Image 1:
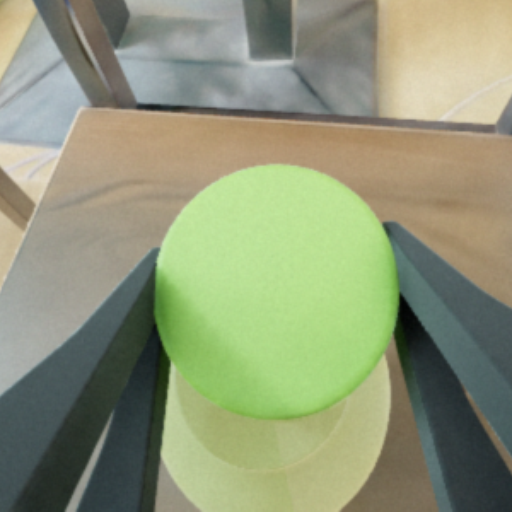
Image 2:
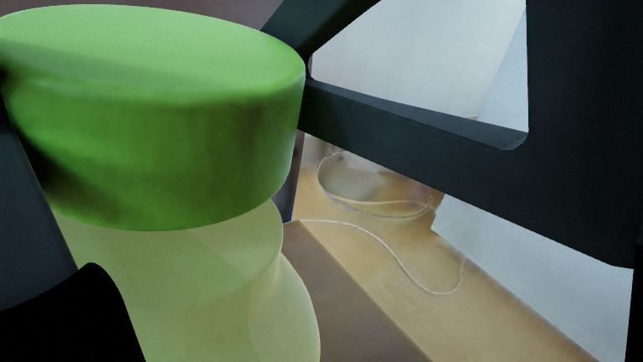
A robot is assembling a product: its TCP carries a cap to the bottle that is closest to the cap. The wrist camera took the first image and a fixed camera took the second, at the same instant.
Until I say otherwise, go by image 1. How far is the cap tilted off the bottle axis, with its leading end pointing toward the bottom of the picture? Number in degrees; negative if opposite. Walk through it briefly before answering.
Leading end at (279, 299)
20 mm back along its center line: (274, 276)
If it were straight, that would be at (276, 273)
The difference has a component of 3.2 px toward the bottom of the picture
At about 5.13 px/mm, that's 3.2 / 5.13 = 0.6 mm
Its top leans asin(0.6 / 20) = 2° that way, so its leading end points toward the top of the picture
=> -2

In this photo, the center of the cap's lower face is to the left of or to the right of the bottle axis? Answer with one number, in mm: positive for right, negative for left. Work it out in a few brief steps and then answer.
Leading end at (279, 299), bottle at (261, 359)
Gap along the axis ≈ 7.3 mm
Pushed straight on, it lands at (280, 307)
Its miss has a component of 19.0 px right
Scale that way ≈ 4.24 px/mm
Offset = 19.0 / 4.24 = 4.5 mm
=> +4.5

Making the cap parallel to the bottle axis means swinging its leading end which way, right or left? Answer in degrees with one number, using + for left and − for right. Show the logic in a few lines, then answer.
Leading end at (279, 299)
20 mm back along its center line: (274, 276)
If it were straight, that would be at (276, 273)
The difference has a component of 1.6 px left
At about 5.06 px/mm, that's 1.6 / 5.06 = 0.3 mm
Its top leans asin(0.3 / 20) = 1° that way, so its leading end points right
=> +1

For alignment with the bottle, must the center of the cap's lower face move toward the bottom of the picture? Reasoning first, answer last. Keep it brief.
Leading end at (279, 299), bottle at (261, 359)
Gap along the axis ≈ 7.3 mm
Pushed straight on, it lands at (280, 307)
Its miss has a component of 52.4 px toward the top of the picture
Scale that way ≈ 4.58 px/mm
Offset = 52.4 / 4.58 = 11.4 mm
=> Yes
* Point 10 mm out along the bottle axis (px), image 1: (258, 352)
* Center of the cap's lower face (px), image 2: (170, 151)
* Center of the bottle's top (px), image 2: (172, 218)
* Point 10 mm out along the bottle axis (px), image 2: (170, 172)
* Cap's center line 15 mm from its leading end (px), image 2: (167, 79)
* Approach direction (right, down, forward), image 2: [-0.18, 0.84, 0.52]
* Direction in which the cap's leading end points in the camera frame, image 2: [-0.19, 0.82, 0.54]
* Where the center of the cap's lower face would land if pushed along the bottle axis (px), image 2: (171, 182)
